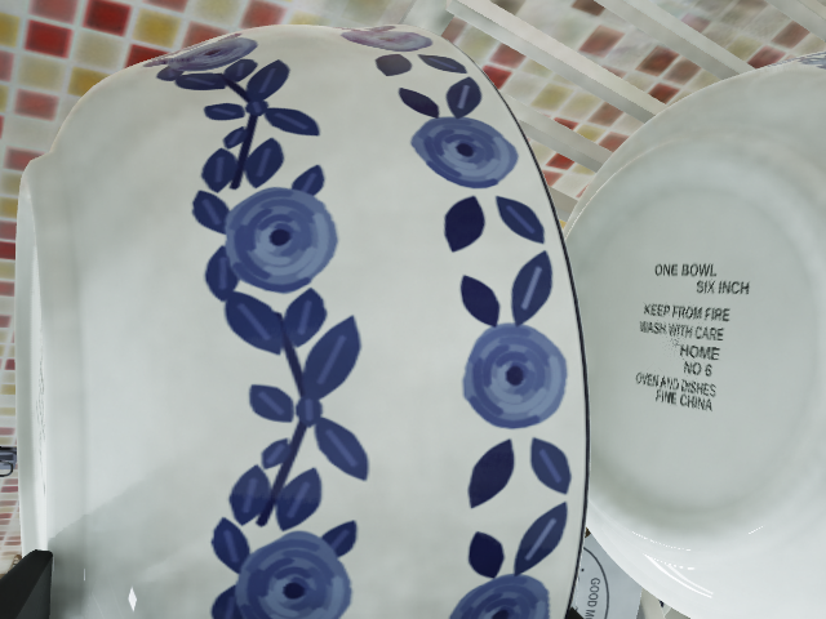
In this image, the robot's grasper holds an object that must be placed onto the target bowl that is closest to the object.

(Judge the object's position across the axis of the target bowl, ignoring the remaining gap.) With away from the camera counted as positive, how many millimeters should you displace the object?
-36.2 mm
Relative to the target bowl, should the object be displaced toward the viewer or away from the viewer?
Toward the viewer
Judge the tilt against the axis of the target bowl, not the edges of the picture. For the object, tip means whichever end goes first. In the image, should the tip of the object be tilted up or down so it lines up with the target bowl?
down
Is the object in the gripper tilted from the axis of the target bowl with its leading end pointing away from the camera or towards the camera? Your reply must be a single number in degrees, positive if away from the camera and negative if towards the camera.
-1
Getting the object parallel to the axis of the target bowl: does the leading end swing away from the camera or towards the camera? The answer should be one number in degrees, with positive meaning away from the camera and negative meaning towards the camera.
1
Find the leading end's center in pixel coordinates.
x=364, y=385
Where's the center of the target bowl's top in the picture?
x=664, y=341
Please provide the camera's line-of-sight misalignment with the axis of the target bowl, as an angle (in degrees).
43
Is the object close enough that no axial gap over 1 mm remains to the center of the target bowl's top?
No
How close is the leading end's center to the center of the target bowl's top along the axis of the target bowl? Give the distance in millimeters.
54.8 mm
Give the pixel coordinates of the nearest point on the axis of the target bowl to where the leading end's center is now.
x=455, y=323
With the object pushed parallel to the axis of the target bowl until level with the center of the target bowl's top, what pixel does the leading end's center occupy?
x=555, y=393
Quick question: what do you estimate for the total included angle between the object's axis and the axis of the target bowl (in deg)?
6
